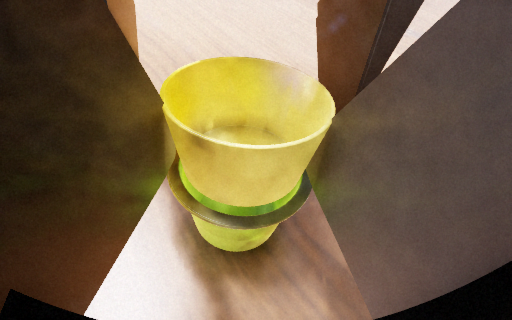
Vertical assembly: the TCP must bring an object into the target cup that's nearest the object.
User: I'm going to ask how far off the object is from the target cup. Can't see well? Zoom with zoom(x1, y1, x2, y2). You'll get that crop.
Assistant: zoom(100, 40, 340, 280)
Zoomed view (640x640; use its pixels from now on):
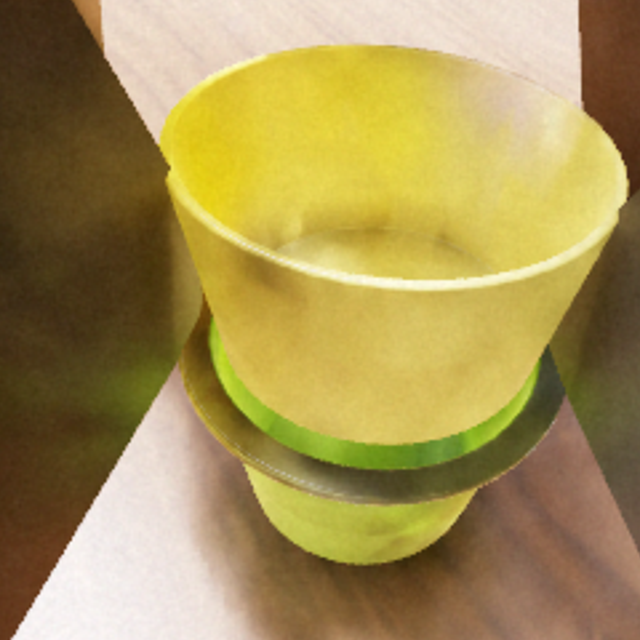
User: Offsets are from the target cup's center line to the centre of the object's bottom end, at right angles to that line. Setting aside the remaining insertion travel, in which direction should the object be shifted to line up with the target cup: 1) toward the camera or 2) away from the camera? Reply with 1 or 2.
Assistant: 2
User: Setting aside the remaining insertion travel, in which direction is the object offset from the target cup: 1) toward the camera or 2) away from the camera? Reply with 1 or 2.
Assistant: 1
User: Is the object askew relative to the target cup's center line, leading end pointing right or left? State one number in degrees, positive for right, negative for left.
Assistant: 1
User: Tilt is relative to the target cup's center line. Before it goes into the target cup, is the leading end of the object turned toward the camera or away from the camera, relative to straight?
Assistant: toward
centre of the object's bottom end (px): [381, 322]
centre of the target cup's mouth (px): [378, 327]
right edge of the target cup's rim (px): [540, 346]
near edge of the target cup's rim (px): [362, 466]
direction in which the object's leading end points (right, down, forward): [-0.10, 0.73, 0.67]
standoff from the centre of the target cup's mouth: 5.0 mm
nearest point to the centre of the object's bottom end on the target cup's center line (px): [381, 302]
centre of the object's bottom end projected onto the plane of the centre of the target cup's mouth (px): [378, 346]
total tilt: 4°
